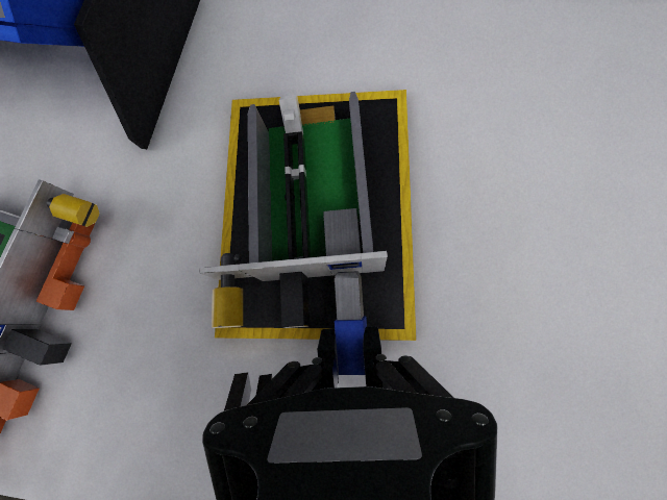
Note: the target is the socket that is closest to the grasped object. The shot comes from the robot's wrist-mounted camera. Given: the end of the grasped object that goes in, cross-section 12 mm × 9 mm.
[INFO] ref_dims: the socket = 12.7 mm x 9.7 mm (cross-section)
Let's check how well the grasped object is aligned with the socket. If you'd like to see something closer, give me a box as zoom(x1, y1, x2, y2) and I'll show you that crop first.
zoom(300, 230, 450, 380)
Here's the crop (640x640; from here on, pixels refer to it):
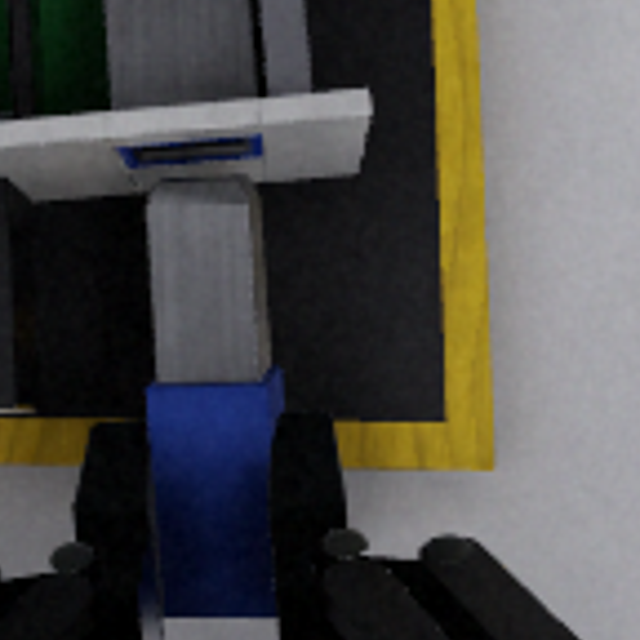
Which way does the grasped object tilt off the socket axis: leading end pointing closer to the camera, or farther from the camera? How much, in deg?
Closer, 13 degrees
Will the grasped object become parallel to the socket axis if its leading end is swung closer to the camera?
No
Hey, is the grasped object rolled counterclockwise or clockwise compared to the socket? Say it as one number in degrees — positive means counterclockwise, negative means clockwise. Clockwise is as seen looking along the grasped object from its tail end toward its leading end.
8
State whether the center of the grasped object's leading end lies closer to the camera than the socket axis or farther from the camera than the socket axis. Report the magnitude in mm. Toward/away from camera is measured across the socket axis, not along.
Hard to tell from this view: probably between 6.0 mm closer and 6.0 mm farther. A closer look or another angle would help.
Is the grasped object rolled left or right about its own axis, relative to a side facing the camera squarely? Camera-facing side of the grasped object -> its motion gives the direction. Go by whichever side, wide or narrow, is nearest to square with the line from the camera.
Left
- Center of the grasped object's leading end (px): [201, 177]
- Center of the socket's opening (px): [191, 152]
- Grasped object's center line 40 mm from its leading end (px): [224, 522]
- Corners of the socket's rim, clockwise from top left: [130, 149], [246, 139], [249, 156], [139, 165]
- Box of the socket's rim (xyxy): [130, 139, 249, 165]
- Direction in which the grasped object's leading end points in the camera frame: [-0.07, -1.00, 0.02]
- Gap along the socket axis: 3.7 mm
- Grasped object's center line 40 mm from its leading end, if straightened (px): [230, 535]
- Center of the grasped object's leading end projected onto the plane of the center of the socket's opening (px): [199, 146]
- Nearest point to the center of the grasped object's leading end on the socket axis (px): [193, 183]
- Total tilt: 13 degrees
